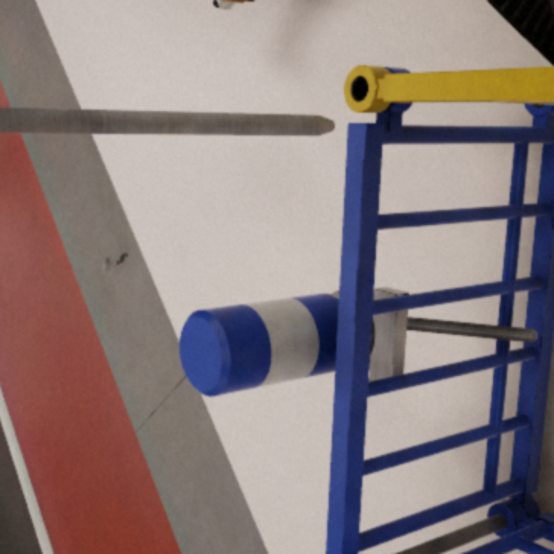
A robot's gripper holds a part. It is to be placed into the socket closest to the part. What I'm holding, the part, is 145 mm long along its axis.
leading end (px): (331, 125)
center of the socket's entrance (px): (359, 88)
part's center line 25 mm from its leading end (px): (258, 124)
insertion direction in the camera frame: [0.82, -0.10, 0.56]
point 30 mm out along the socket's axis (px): (282, 85)
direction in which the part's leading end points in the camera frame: [0.87, -0.08, 0.48]
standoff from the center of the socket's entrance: 14.0 mm
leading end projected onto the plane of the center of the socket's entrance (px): (366, 126)

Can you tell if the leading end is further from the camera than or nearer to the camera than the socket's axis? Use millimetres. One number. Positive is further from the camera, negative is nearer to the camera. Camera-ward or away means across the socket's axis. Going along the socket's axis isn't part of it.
-3.8

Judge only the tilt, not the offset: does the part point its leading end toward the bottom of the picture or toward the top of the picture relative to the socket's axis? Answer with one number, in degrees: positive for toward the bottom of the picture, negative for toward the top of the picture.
0

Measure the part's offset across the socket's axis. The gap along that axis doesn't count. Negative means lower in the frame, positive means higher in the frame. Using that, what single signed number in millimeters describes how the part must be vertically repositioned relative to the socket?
+10.9 mm

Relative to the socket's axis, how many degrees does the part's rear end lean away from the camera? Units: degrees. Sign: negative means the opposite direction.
6

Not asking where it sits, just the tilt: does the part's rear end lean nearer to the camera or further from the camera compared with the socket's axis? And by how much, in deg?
6 deg further
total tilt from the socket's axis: 6 deg
